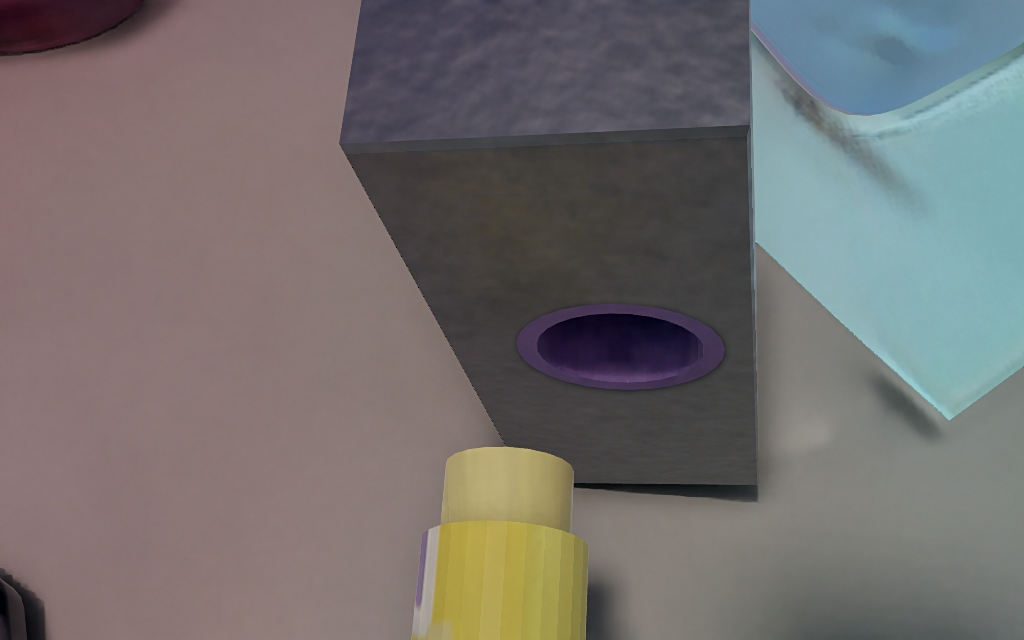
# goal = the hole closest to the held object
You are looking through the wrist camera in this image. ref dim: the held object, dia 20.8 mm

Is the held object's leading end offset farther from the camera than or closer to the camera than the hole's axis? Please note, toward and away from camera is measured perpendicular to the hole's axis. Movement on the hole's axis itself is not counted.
farther

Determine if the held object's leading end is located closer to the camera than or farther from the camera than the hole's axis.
farther

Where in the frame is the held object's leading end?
x=509, y=468

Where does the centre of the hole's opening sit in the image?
x=619, y=350

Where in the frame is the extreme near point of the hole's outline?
x=625, y=313

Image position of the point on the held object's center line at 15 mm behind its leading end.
x=501, y=585

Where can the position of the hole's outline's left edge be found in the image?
x=536, y=345

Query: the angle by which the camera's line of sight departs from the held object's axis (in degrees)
71 deg

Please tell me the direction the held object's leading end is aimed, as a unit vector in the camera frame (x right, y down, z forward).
[0.06, -0.90, 0.43]

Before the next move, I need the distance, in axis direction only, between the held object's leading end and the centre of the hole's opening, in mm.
16.2 mm

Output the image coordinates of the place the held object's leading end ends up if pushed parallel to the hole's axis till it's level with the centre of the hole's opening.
x=518, y=352
